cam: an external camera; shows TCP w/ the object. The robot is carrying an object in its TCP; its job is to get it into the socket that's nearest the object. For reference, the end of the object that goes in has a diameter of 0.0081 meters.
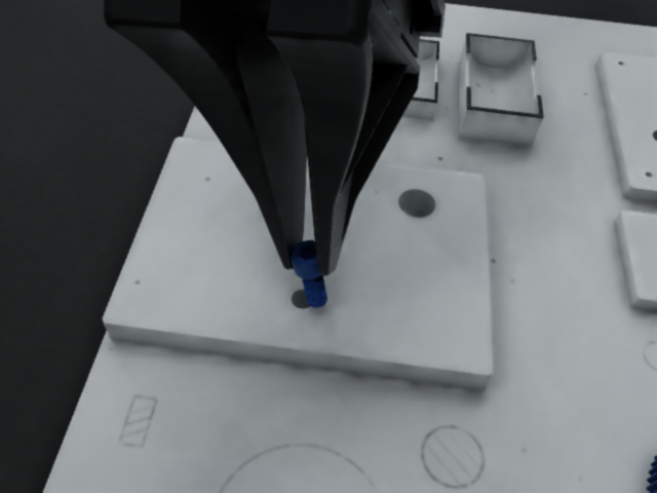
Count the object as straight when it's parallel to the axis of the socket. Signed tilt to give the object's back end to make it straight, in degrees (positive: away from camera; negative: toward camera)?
-6°

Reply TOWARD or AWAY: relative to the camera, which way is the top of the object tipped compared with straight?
AWAY

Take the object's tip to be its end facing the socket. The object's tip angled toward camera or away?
toward

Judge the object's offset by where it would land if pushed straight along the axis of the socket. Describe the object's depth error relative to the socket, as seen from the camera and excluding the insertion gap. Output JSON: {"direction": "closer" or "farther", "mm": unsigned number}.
{"direction": "closer", "mm": 2.2}

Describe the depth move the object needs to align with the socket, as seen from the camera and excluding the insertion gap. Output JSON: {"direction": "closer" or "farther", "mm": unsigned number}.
{"direction": "farther", "mm": 2.2}

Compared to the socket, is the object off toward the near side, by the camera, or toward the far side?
Toward the near side, 2.2 mm.

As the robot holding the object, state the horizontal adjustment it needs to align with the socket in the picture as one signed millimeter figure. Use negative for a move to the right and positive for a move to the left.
+5.8 mm

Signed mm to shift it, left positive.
5.8 mm

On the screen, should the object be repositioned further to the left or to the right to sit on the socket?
It should be repositioned further to the left.

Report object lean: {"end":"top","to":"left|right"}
{"end":"top","to":"left"}

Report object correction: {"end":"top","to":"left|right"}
{"end":"top","to":"right"}
